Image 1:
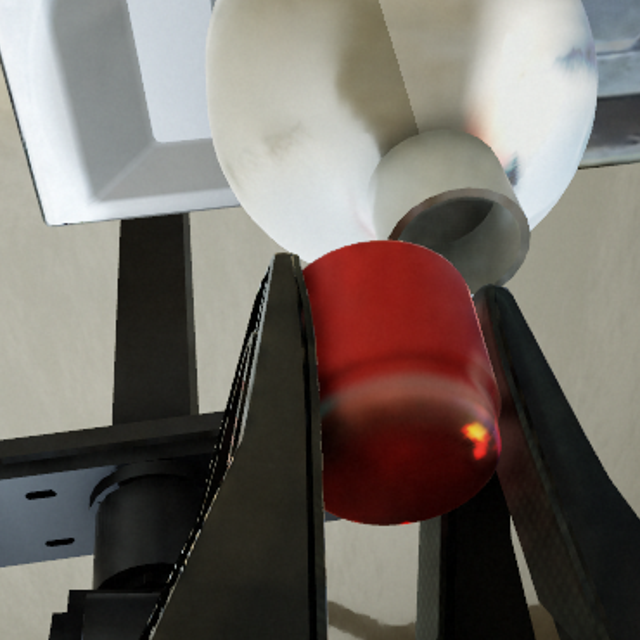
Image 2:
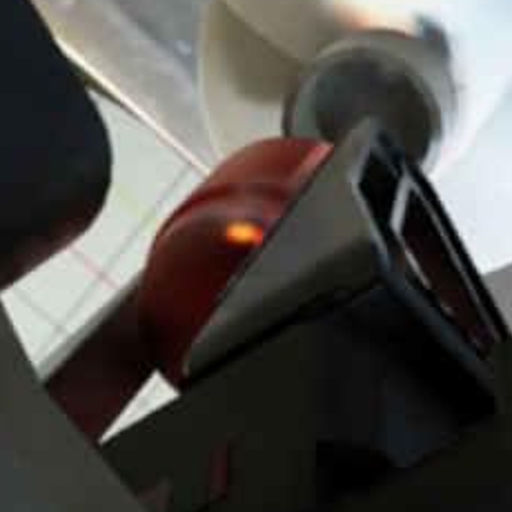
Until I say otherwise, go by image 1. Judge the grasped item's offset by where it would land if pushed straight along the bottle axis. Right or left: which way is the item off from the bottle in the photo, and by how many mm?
Left, 14.5 mm
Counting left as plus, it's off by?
14.5 mm
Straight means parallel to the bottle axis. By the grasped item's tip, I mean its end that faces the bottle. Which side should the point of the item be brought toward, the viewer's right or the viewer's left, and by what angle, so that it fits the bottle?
The viewer's left, 3°
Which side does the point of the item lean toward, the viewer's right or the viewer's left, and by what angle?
The viewer's right, 3°
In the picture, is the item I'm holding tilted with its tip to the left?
No
